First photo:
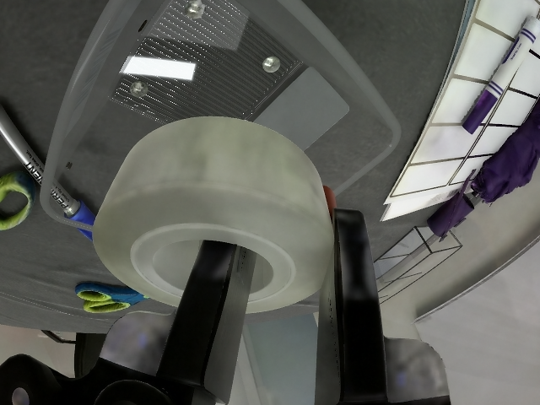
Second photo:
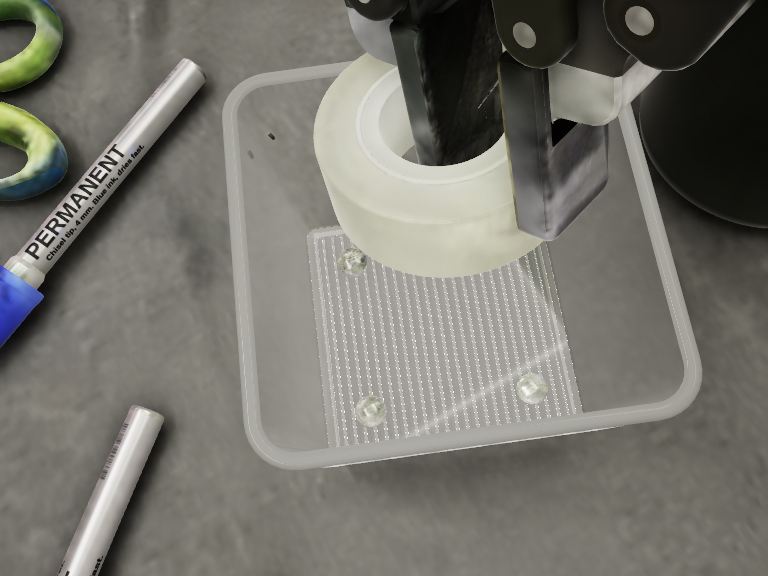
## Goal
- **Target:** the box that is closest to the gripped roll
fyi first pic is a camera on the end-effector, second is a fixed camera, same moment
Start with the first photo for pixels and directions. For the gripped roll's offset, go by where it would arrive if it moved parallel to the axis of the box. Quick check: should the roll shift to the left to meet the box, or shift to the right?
It should shift to the right.

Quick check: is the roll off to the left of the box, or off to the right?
It's off to the left.

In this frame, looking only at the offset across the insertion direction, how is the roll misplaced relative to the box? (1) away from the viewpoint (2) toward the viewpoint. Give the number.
2

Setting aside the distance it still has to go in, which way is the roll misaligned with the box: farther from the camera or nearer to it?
Nearer

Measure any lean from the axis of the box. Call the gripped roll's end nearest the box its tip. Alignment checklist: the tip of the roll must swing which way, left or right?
left

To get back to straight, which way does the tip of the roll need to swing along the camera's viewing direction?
Toward the camera

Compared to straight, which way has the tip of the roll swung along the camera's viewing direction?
Away from the camera

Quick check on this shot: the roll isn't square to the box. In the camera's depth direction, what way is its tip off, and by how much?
Away from the camera, 6°
